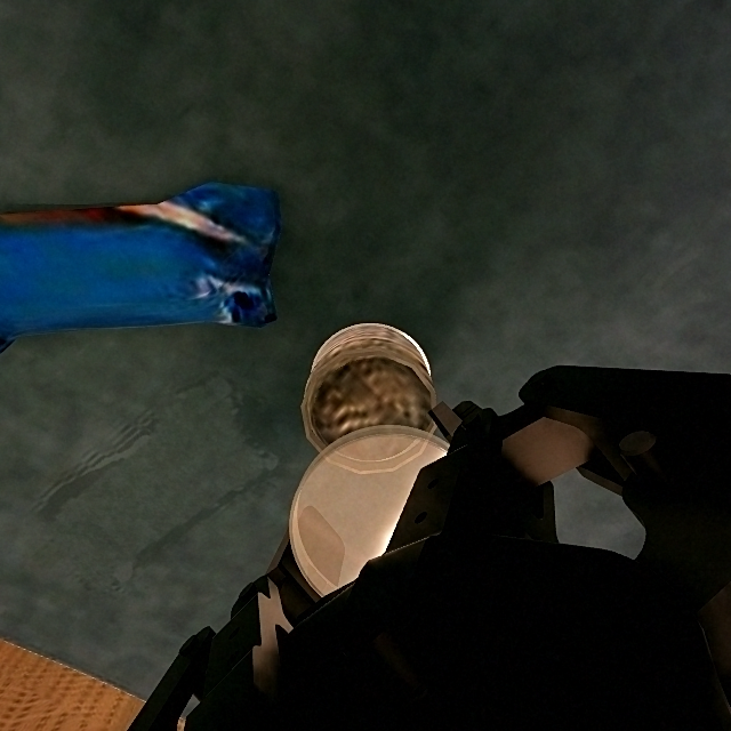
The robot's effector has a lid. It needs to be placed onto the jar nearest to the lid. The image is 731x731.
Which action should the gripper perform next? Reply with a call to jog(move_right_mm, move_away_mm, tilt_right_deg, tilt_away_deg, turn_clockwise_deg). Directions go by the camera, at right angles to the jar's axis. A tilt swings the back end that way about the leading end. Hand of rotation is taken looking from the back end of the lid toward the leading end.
jog(-6.2, -16.2, 0, 12, 0)
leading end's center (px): (389, 518)
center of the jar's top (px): (369, 415)
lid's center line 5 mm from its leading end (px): (390, 526)
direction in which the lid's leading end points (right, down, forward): [0.03, -0.13, 0.99]
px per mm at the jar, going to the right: 2.6
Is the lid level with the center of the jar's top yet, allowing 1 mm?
no
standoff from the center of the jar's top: 37 mm
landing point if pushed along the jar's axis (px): (386, 453)
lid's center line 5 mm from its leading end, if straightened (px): (390, 529)
